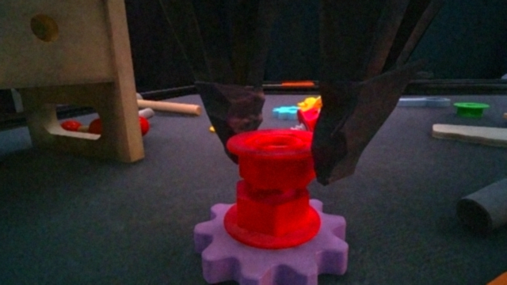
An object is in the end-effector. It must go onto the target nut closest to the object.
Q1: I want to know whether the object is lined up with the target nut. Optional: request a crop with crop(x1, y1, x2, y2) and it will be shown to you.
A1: crop(220, 90, 370, 240)
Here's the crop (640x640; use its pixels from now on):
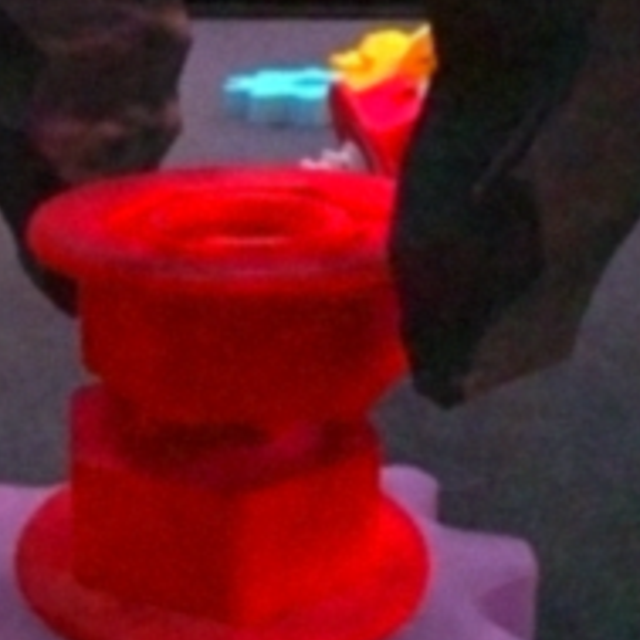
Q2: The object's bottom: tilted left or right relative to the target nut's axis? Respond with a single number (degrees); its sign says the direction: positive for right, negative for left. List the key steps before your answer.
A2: Bottom at (247, 361)
10 mm back along its center line: (247, 243)
If it were straight, that would be at (247, 244)
The difference has a component of 0.6 px right
At about 12.62 px/mm, that's 0.6 / 12.62 = 0.0 mm
Its top leans asin(0.0 / 10) = 0° that way
=> 0
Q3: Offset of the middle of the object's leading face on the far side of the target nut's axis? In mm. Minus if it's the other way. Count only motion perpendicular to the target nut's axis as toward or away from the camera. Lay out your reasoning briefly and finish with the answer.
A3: Bottom at (247, 361), target nut at (220, 414)
Gap along the axis ≈ 4.4 mm
Pushed straight on, it lands at (248, 411)
Its miss has a component of 3.3 px farther from the camera
Scale that way ≈ 5.04 px/mm
Offset = 3.3 / 5.04 = 0.7 mm
=> 0.7
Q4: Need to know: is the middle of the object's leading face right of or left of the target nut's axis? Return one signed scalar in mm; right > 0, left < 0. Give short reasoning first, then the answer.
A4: Bottom at (247, 361), target nut at (220, 414)
Gap along the axis ≈ 4.4 mm
Pushed straight on, it lands at (248, 411)
Its miss has a component of 27.9 px right
Scale that way ≈ 12.17 px/mm
Offset = 27.9 / 12.17 = 2.3 mm
=> 2.3
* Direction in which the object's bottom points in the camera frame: [0.02, 0.97, 0.25]
